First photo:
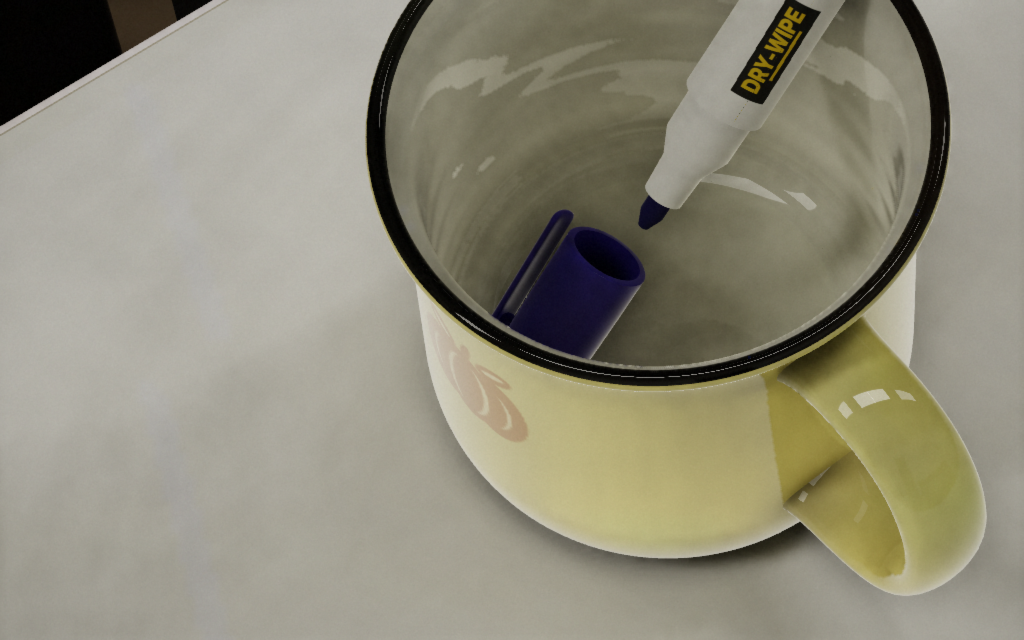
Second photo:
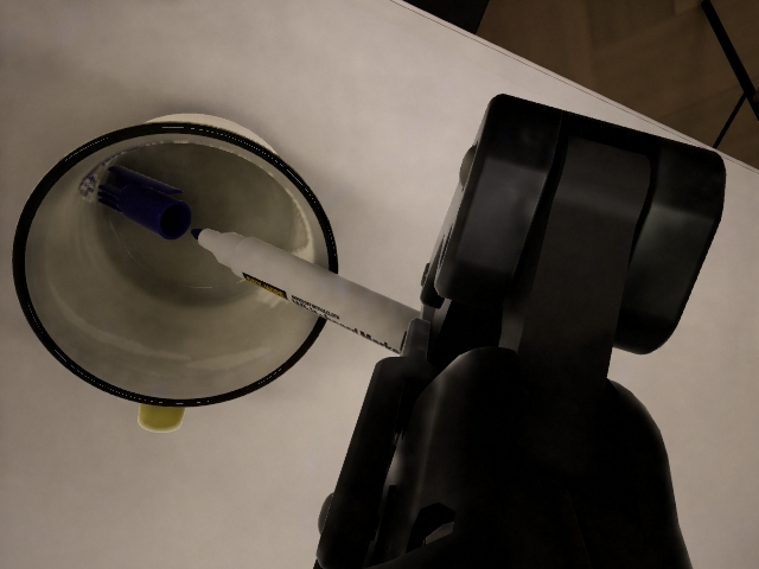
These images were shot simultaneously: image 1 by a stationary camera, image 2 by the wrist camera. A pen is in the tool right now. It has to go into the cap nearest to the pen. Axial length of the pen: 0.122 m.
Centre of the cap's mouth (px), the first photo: [607, 255]
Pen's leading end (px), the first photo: [641, 228]
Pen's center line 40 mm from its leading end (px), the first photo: [759, 50]
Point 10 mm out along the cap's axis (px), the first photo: [635, 212]
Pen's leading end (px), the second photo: [192, 231]
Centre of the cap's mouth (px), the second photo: [175, 220]
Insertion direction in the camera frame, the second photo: [-0.83, -0.37, 0.43]
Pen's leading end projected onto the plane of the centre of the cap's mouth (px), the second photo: [179, 224]
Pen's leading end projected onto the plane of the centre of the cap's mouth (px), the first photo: [620, 260]
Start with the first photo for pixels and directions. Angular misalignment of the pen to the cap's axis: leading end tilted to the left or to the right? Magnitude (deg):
Right, 0.2°
